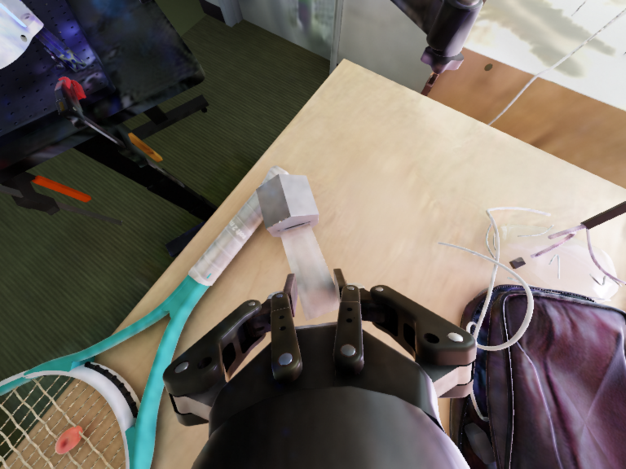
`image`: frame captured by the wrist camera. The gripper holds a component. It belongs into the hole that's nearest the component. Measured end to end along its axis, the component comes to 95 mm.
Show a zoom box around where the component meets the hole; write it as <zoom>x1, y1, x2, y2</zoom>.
<zoom>240, 180, 390, 330</zoom>
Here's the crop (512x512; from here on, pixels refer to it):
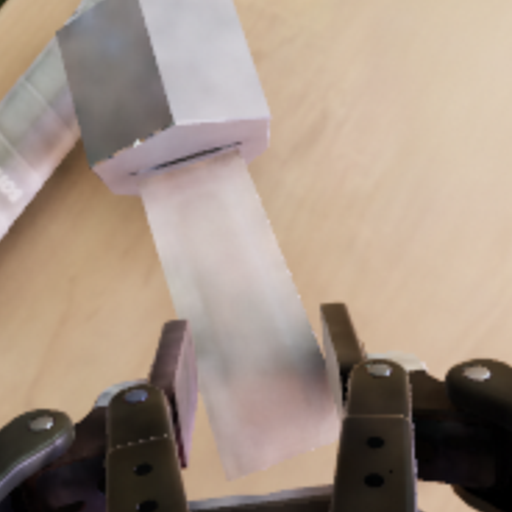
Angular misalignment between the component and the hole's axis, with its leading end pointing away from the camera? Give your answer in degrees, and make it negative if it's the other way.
15
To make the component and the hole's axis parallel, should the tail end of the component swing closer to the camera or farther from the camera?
Farther
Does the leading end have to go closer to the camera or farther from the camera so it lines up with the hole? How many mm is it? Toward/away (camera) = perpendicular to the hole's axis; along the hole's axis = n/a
Can't tell exactly from this view: somewhere between 11 mm closer and 2 mm farther. I'd look again from closer, or from another side.
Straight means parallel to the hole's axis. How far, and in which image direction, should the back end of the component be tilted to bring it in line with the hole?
3° to the left
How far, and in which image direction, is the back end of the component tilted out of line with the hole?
3° to the right
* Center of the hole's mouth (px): [186, 158]
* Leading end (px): [188, 165]
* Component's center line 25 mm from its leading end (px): [210, 229]
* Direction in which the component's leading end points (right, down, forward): [-0.33, -0.82, 0.47]
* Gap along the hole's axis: 2 mm
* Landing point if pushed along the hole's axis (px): [186, 158]
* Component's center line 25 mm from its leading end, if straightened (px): [208, 236]
